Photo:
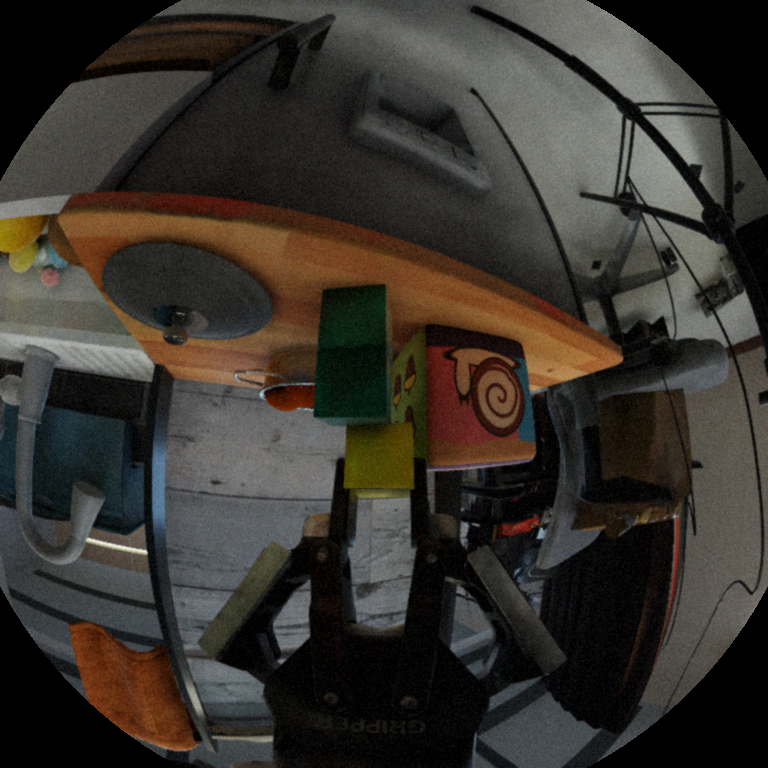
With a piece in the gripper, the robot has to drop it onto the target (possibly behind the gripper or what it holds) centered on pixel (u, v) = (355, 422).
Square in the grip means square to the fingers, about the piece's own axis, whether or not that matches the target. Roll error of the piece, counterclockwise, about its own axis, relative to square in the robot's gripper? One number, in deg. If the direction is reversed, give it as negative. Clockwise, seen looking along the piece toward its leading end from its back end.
2

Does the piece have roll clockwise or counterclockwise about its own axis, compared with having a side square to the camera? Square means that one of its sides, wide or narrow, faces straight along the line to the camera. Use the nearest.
counterclockwise

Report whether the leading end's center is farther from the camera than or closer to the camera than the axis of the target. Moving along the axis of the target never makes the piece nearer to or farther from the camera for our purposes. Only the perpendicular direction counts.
farther

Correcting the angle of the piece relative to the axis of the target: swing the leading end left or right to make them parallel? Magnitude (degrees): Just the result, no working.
left, 1 degree

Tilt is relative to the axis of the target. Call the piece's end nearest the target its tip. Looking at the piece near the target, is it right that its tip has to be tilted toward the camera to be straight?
Yes

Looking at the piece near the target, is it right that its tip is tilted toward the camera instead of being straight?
No
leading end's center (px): (382, 434)
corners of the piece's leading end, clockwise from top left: (346, 424), (411, 422), (413, 442), (358, 444)
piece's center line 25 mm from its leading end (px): (382, 486)
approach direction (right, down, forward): [0.00, -0.97, 0.26]
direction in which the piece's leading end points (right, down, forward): [0.00, -0.88, 0.48]
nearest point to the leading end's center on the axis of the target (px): (355, 431)
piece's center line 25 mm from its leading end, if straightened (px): (382, 486)
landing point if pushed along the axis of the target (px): (382, 426)
